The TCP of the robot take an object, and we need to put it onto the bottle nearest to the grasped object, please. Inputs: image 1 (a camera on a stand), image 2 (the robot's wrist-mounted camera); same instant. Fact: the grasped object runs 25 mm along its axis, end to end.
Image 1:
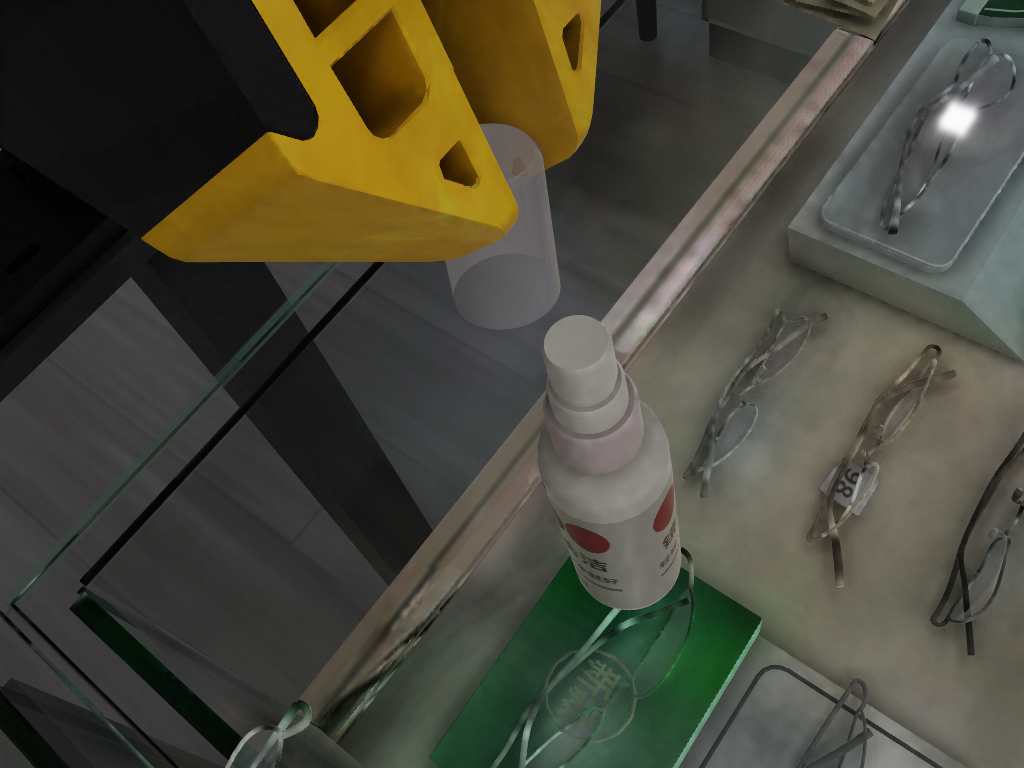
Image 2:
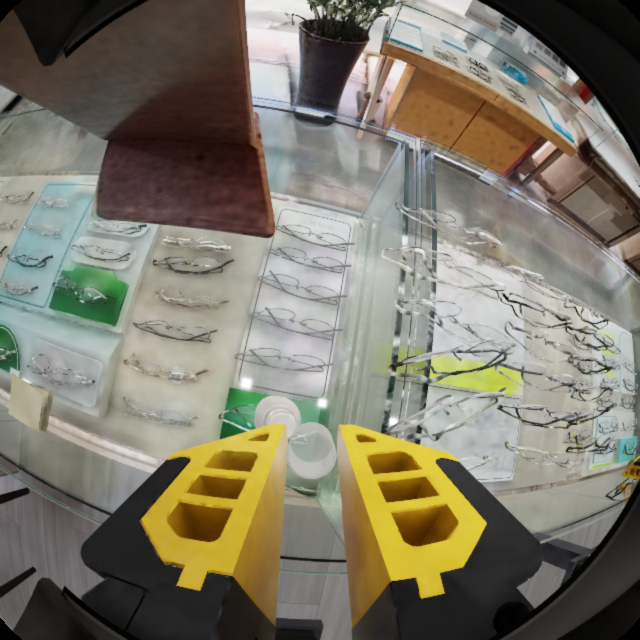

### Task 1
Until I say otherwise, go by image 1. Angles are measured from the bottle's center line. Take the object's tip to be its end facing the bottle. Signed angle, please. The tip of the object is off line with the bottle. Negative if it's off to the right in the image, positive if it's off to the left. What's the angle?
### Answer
4°

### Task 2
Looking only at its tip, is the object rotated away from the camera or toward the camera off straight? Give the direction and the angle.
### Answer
Toward the camera, 8°

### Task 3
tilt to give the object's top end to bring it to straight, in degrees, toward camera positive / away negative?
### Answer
+8°

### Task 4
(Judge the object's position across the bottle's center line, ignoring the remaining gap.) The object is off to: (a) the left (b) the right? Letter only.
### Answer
a

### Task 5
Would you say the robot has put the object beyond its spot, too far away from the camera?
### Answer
No

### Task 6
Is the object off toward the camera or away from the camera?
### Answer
toward the camera
